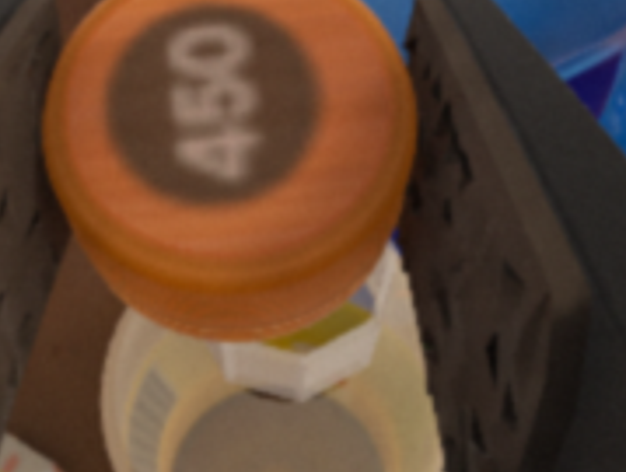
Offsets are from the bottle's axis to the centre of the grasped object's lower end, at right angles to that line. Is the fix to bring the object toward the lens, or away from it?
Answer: Away from the lens, 2.2 mm.
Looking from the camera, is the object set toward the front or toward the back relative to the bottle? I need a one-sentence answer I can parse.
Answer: It is set toward the front.
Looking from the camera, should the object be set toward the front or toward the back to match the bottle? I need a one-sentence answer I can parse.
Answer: It should be set toward the back.
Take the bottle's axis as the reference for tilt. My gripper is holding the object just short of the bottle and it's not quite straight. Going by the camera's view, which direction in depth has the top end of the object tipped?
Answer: Toward the camera
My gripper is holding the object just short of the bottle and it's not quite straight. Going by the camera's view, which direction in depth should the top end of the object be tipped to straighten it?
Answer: Away from the camera
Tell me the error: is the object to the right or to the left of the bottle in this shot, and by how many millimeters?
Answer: To the left, 6.1 millimeters
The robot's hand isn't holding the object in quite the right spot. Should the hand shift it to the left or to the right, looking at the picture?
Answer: It should shift it to the right.
